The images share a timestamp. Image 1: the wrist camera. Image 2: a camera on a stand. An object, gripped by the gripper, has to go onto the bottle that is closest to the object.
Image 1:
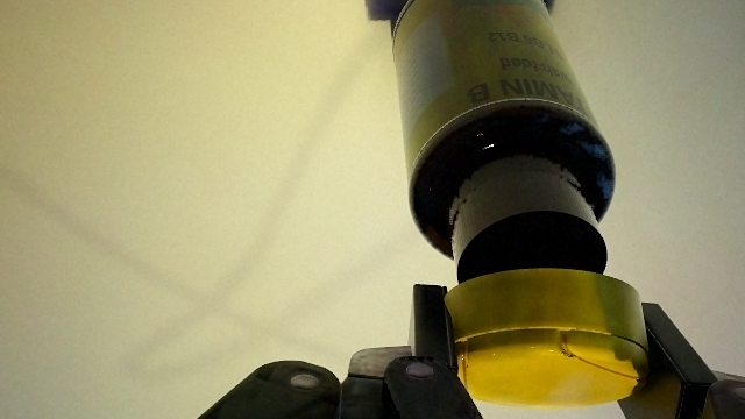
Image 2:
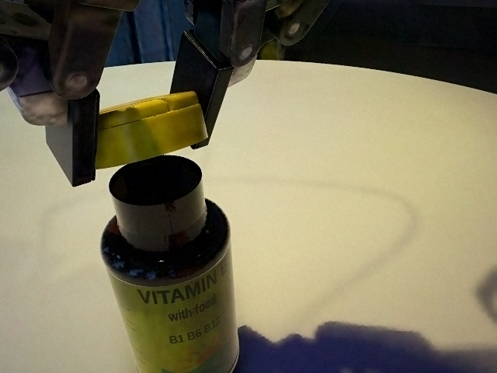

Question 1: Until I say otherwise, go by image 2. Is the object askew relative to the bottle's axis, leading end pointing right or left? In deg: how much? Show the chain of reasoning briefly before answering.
Leading end at [151, 151]
10 mm back along its center line: [142, 122]
If it were straight, that would be at [146, 124]
The difference has a component of 3.4 px left
At about 3.12 px/mm, that's 3.4 / 3.12 = 1.1 mm
Its tail end leans asin(1.1 / 10) = 6° that way, so its leading end points right
Final answer: 6 degrees right

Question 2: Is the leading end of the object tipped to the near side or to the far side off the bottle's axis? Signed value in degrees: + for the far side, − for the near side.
-23

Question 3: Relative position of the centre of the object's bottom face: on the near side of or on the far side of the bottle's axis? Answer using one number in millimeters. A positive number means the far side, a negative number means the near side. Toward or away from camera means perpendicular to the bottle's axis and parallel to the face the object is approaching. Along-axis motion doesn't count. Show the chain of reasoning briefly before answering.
Image 2: leading end at [151, 151], bottle at [156, 178]
Image 1: leading end at [539, 304], bottle at [531, 267]
Let g be the gap along the axis, d the offset away from image 2's camera, and s the offset to the right in image 2
s ≈ 0.1 mm
In image 2 it looks 9.1 mm out along the axis: 0.85 g + 0.53 d = 9.1
In image 1 it looks -0.4 mm across the axis (right is positive): -0.72 d - 0.7 s = -0.4
Solving: g = 10.4 mm, d = 0.5 mm
Final answer: 0.5
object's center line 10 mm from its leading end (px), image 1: [541, 352]
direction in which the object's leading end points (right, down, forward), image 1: [0.06, -0.89, 0.45]
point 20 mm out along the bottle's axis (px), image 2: [146, 126]
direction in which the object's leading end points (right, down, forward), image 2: [0.24, 0.94, 0.23]
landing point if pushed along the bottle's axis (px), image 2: [156, 177]
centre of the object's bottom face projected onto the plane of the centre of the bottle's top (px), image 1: [530, 268]

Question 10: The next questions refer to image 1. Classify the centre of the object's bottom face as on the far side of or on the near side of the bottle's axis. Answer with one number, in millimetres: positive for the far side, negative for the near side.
0.2
